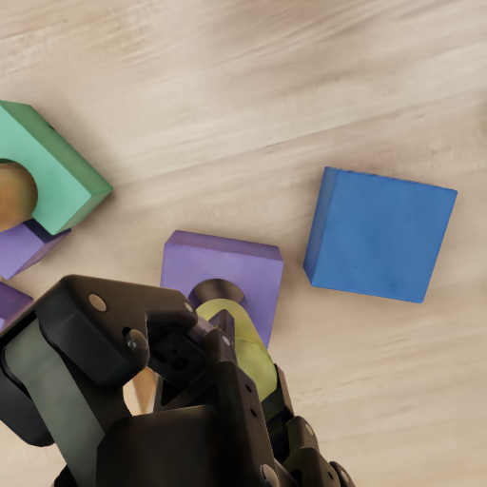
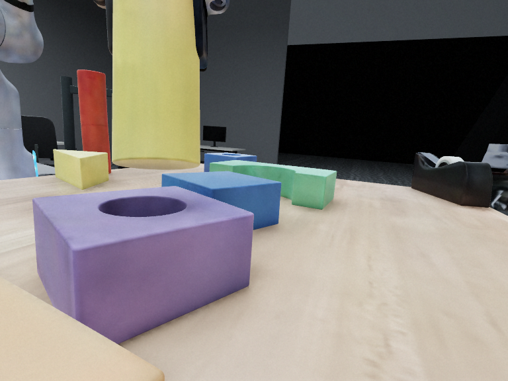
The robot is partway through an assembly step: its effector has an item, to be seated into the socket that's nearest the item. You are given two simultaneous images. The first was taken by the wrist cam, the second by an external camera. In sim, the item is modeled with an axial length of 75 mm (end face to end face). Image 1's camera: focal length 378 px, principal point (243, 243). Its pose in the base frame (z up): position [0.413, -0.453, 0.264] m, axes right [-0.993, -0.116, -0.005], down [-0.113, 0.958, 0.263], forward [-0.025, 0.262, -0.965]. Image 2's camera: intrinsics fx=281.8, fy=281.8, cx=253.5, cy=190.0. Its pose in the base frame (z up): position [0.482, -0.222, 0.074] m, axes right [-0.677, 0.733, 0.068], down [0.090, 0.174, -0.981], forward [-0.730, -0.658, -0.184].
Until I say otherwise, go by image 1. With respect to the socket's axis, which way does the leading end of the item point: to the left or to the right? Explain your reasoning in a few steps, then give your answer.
Leading end at (219, 329)
10 mm back along its center line: (221, 334)
If it were straight, that would be at (218, 337)
The difference has a component of 1.8 px to the right
At about 1.73 px/mm, that's 1.8 / 1.73 = 1.0 mm
Its rear end leans asin(1.0 / 10) = 6° that way, so its leading end points to the left
Answer: Left

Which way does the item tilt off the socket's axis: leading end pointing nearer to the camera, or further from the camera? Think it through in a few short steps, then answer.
Leading end at (219, 329)
10 mm back along its center line: (221, 334)
If it were straight, that would be at (218, 337)
The difference has a component of 3.4 px nearer to the camera
At about 1.56 px/mm, that's 3.4 / 1.56 = 2.2 mm
Its rear end leans asin(2.2 / 10) = 13° that way, so its leading end points further from the camera
Answer: Further

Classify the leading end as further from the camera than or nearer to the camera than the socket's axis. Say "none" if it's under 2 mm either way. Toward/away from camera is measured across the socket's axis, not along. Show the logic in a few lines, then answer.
Image 1: leading end at (219, 329), socket at (216, 306)
Image 2: leading end at (158, 165), socket at (144, 205)
Let g be the gap along the axis, d the offset away from image 1's camera, and s the offset to the right in image 1
s ≈ 4.0 mm
In image 1 it looks 13.1 mm out along the axis: 0.42 g + 0.91 d - 0.02 s = 13.1
In image 2 it looks 18.4 mm out along the axis: 0.97 g - 0.22 d + 0.1 s = 18.4
Solving: g = 19.8 mm, d = 5.4 mm
Answer: Further

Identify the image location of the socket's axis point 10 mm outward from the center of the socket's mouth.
(215, 313)

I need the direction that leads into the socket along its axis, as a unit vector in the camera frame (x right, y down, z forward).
[0.01, -0.26, 0.96]

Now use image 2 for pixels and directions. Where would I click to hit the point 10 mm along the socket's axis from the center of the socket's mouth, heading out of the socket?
(144, 184)

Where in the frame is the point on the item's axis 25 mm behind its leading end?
(158, 112)

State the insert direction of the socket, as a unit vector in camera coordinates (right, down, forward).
[-0.07, 0.98, 0.18]

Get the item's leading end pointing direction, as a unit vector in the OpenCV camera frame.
[0.01, 1.00, -0.04]

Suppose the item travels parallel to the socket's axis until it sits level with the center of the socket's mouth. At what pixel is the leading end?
(157, 206)

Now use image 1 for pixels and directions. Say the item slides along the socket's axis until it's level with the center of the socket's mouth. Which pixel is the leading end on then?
(221, 314)
